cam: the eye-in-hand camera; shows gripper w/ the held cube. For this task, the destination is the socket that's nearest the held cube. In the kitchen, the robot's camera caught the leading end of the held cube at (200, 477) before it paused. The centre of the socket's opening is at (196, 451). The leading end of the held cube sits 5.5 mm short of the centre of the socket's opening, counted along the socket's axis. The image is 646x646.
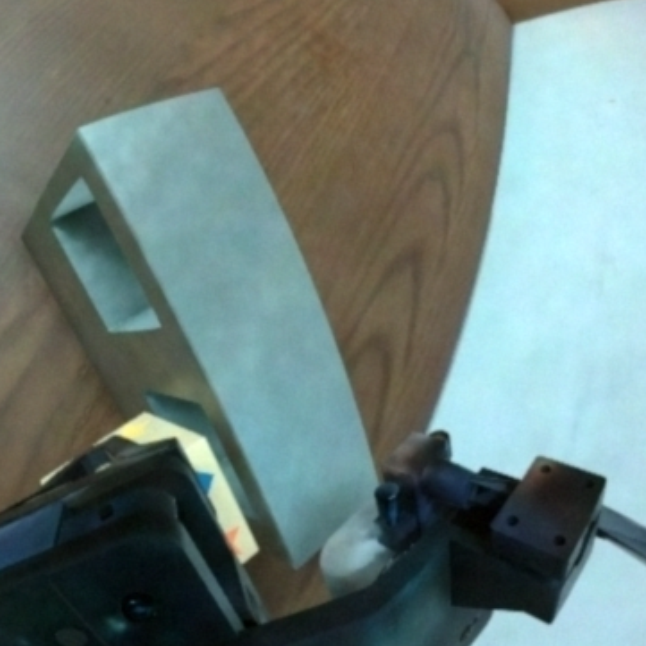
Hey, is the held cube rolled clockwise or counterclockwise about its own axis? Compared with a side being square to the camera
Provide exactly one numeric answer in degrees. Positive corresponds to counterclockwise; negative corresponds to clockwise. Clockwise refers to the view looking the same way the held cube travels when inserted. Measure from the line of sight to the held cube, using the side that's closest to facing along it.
-30.1

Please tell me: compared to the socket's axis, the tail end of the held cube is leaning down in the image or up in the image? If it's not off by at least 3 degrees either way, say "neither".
neither

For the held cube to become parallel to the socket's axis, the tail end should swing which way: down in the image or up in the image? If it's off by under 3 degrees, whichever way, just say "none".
none

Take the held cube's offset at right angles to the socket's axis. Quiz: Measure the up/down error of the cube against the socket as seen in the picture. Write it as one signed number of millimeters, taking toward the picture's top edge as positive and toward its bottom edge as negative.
-9 mm

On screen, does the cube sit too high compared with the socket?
No

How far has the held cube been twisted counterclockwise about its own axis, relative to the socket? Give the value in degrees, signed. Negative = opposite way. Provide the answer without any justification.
-0.8

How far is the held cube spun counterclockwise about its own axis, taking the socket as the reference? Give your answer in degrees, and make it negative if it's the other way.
-0.8

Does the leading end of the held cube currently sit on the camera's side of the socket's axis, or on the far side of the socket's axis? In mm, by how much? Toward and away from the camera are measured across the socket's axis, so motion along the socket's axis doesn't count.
Can't tell exactly from this view: probably between 8 mm to the camera's side and 2 mm to the far side. A closer look or another angle would help.

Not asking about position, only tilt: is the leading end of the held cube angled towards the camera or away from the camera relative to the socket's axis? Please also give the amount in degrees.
Towards, 0.6 degrees

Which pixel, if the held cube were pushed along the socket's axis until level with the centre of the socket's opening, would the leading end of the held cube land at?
(212, 468)
